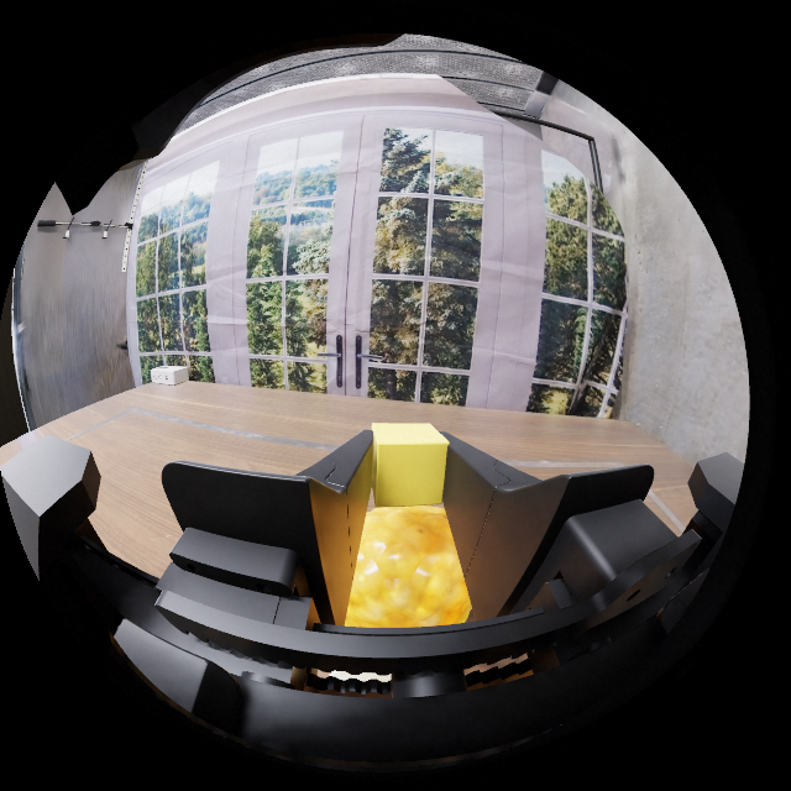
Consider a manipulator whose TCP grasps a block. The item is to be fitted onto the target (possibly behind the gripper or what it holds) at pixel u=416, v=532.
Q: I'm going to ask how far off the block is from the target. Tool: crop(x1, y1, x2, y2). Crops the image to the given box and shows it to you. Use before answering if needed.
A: crop(320, 400, 480, 560)
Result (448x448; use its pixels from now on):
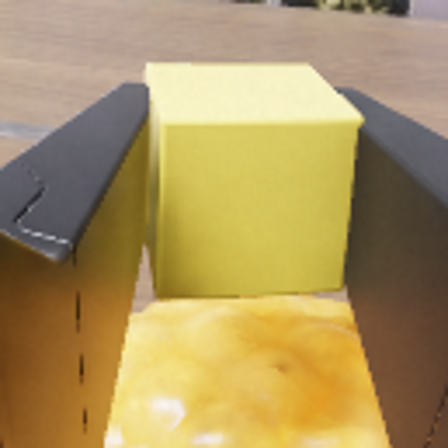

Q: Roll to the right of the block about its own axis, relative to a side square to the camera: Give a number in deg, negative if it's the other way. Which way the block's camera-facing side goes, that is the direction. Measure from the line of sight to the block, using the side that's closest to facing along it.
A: 12.2

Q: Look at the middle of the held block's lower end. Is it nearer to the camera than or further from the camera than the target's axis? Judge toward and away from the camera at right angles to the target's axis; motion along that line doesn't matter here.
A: Nearer

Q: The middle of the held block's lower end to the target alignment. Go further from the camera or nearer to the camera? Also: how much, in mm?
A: 4 mm further

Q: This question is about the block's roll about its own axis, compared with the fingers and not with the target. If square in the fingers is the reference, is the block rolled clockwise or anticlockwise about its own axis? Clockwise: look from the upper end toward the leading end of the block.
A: Anticlockwise

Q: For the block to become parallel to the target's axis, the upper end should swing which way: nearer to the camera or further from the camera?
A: Nearer

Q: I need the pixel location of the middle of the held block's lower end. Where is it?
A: (234, 253)

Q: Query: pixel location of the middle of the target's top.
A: (272, 370)

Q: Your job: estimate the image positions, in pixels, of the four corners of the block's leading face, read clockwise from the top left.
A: (141, 217), (297, 213), (344, 293), (155, 303)

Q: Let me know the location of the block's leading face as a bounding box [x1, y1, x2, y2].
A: [141, 213, 344, 303]

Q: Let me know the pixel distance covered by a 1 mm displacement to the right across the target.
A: 6.2

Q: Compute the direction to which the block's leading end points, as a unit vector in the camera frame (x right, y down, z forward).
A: [-0.05, 0.99, 0.16]

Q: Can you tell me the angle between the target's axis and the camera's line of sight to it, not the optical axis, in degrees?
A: 45.6

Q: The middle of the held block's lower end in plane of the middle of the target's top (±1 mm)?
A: No

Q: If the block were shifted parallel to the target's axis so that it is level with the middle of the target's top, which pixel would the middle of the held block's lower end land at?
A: (222, 381)
